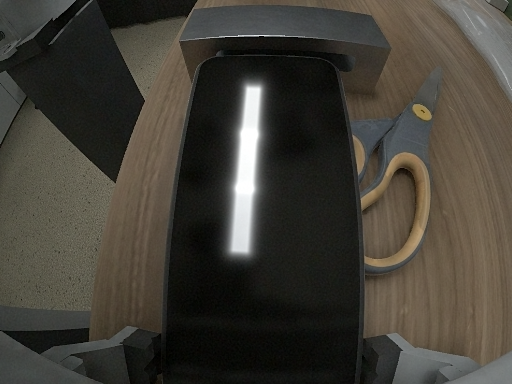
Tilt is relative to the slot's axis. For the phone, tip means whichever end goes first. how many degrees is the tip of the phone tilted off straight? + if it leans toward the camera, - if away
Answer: +4.6°
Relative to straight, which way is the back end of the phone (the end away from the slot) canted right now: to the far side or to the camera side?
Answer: Far side
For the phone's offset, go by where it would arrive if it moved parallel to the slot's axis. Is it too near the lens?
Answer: Yes
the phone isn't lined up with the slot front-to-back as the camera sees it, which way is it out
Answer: forward, toward the camera
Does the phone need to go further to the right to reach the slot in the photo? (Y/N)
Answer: Y
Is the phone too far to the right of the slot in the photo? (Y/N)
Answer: N
